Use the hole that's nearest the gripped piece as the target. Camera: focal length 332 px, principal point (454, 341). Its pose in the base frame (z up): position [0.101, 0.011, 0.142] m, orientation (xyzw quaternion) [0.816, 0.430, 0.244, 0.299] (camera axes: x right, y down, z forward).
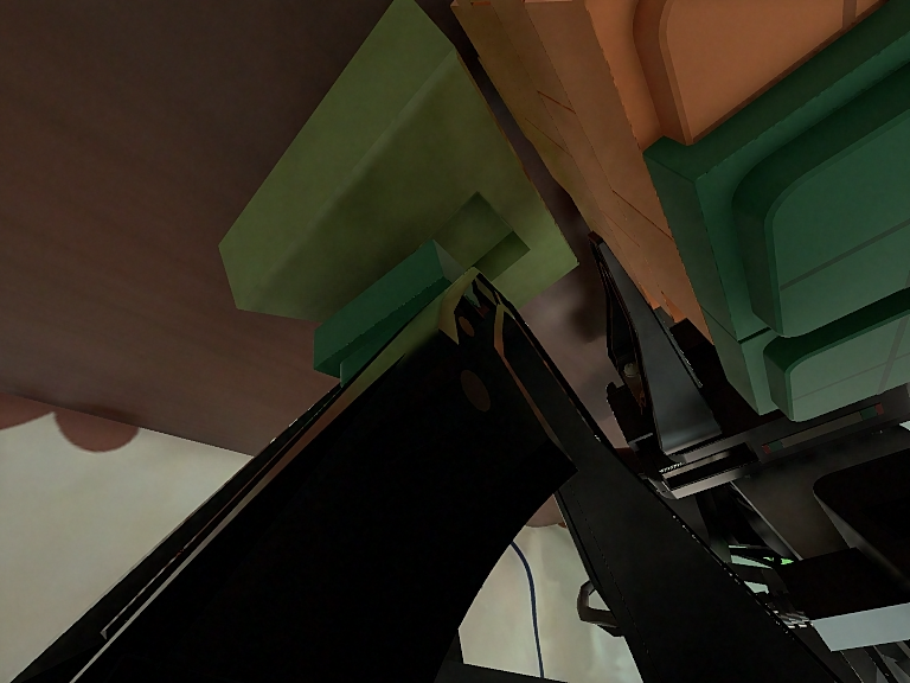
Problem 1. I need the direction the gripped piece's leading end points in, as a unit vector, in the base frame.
[-0.18, 0.02, -0.98]
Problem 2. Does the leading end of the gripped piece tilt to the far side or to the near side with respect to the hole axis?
far side
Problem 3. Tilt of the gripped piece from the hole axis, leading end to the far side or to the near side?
far side
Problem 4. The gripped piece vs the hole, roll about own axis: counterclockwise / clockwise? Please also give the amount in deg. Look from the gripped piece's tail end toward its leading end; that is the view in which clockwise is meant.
2.4° clockwise
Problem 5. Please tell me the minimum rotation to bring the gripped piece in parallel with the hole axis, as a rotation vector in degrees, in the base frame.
[-7, 17, 2]
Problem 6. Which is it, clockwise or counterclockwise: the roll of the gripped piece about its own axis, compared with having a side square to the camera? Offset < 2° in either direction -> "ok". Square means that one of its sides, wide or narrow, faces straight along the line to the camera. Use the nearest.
counterclockwise
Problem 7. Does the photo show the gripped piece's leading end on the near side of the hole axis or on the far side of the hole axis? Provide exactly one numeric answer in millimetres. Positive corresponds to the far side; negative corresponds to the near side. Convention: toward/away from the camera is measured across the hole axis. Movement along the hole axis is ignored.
-8.6
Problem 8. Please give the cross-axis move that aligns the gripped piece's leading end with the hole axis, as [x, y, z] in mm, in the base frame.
[9.4, 10.3, -6.3]
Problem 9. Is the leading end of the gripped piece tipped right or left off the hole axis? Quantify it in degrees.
10.9° right
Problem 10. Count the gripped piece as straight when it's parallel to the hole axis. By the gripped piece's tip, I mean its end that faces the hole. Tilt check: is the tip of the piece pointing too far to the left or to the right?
right
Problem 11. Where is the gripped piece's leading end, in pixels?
(421, 323)
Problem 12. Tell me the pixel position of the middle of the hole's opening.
(454, 272)
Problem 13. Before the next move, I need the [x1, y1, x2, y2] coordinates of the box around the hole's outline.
[361, 190, 530, 322]
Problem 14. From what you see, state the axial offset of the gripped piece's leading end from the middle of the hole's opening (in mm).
11.7
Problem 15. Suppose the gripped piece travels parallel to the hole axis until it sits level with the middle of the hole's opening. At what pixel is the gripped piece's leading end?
(400, 282)
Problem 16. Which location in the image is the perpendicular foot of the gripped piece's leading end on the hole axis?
(477, 309)
